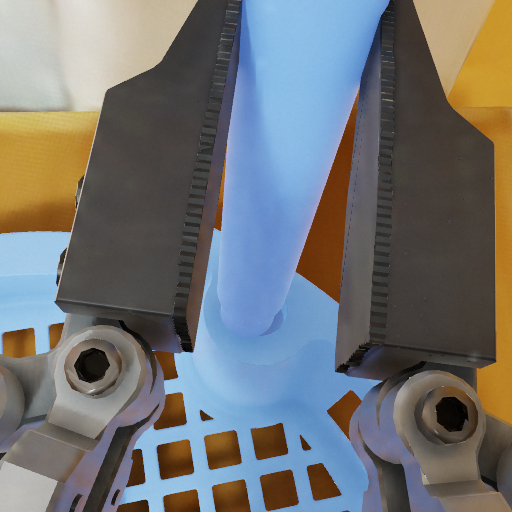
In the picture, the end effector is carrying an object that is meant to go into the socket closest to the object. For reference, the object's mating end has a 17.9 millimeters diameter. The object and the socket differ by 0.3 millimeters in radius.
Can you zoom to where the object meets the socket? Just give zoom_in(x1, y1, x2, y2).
zoom_in(170, 220, 360, 410)
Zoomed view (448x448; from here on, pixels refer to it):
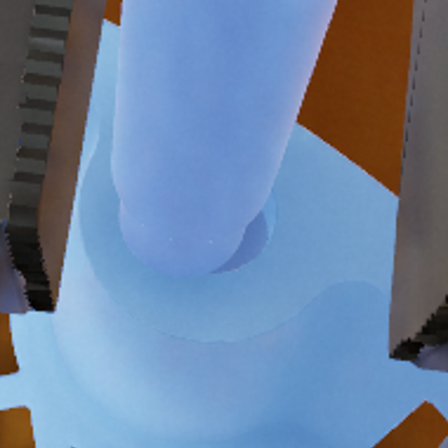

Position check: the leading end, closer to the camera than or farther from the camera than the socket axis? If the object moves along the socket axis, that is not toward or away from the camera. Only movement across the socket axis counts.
closer

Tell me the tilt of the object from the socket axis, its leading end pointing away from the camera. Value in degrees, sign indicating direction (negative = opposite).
-3

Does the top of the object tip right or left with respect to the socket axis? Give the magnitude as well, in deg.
right, 1°

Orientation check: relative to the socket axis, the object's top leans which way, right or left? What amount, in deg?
right, 1°

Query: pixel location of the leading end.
(181, 219)

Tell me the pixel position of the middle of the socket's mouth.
(212, 209)

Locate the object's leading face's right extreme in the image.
(243, 231)

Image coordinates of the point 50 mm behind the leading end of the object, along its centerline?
(213, 63)

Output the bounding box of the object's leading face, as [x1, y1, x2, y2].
[119, 161, 244, 279]

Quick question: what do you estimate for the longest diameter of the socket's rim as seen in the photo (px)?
129 px

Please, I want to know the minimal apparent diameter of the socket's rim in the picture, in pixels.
122 px

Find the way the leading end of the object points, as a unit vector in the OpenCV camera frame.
[-0.08, 0.43, 0.90]

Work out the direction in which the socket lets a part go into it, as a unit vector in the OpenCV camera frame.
[-0.06, 0.38, 0.92]

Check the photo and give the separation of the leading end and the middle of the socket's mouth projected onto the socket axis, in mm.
3.6 mm

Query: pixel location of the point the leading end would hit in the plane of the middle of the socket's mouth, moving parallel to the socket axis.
(180, 226)
